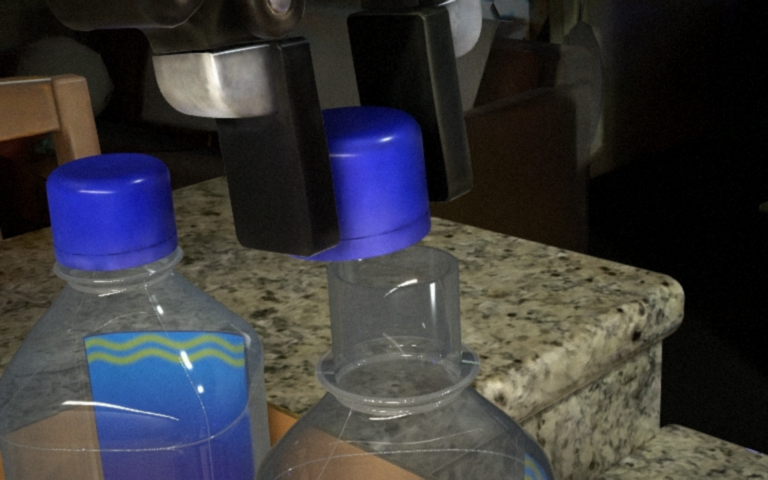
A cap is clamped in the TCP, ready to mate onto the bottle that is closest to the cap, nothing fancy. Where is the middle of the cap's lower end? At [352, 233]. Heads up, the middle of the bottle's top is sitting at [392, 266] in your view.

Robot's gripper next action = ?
Swing the cap's back end 3° right, pivoting on its leading end. Move the cap 7.4 mm right and 4.0 mm toward the camera. Then push it straight on.

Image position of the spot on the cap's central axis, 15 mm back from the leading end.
[344, 158]

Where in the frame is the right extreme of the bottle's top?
[459, 262]

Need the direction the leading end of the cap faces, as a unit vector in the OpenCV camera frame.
[0.09, 0.94, 0.33]

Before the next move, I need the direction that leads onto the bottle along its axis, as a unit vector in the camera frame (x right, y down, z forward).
[0.05, 0.94, 0.33]

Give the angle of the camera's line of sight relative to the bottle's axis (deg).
70

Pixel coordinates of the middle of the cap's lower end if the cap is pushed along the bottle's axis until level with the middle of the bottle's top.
[353, 261]

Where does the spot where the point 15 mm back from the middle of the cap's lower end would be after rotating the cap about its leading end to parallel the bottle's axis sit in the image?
[347, 158]
